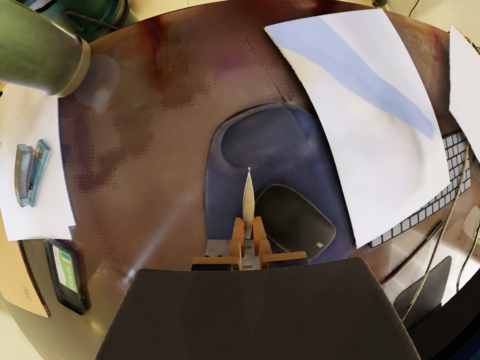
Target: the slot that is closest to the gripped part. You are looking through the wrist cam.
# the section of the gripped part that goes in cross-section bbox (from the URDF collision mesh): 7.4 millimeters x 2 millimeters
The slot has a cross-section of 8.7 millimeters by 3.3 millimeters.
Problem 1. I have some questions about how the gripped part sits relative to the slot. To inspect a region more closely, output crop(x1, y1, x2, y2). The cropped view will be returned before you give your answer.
crop(200, 170, 300, 270)
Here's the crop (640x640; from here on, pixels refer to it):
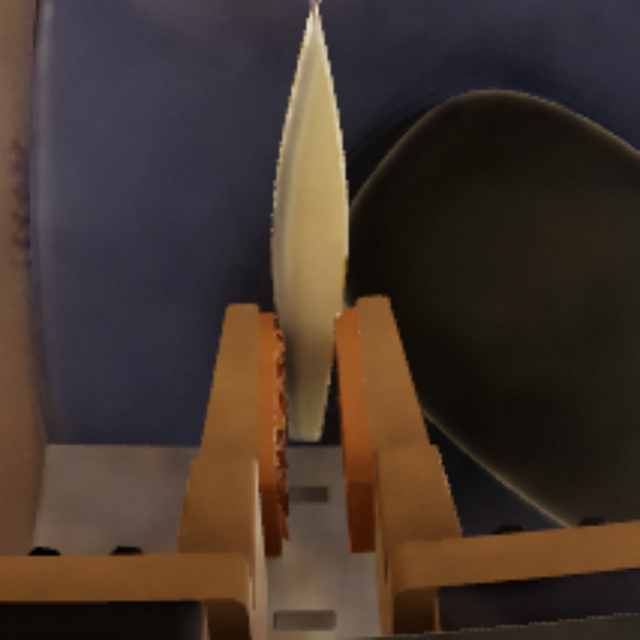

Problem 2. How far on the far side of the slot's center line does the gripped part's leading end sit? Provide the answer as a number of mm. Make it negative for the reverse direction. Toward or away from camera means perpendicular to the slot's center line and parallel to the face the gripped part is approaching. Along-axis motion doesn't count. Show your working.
Leading end at x=304, y=436, slot at x=302, y=494
Gap along the axis ≈ 13.8 mm
Pushed straight in, it lands at x=303, y=494
Its miss has a component of 0.2 px closer to the camera
Scale that way ≈ 5.31 px/mm
Offset = 0.2 / 5.31 = 0.0 mm
So: 0.0

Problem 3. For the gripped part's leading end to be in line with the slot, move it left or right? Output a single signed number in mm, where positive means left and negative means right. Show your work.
Leading end at x=304, y=436, slot at x=302, y=494
Gap along the axis ≈ 13.8 mm
Pushed straight in, it lands at x=303, y=494
Its miss has a component of 1.0 px right
Scale that way ≈ 6.74 px/mm
Offset = 1.0 / 6.74 = 0.1 mm
So: 0.1

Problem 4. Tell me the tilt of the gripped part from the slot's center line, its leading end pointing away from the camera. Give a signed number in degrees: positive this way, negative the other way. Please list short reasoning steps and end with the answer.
Leading end at x=304, y=436
50 mm back along its center line: x=312, y=130
If it were straight, that would be at x=310, y=163
The difference has a component of 36.6 px farther from the camera
At about 5.25 px/mm, that's 36.6 / 5.25 = 7.0 mm
Its back end leans asin(7.0 / 50) = 8° that way, so its leading end points closer to the camera
So: -8
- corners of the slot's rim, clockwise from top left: x=272, y=486, x=331, y=485, x=331, y=502, x=272, y=503
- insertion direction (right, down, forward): [0.01, 0.82, 0.57]
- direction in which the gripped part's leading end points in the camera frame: [0.00, 0.89, 0.45]
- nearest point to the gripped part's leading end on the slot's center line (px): x=303, y=436
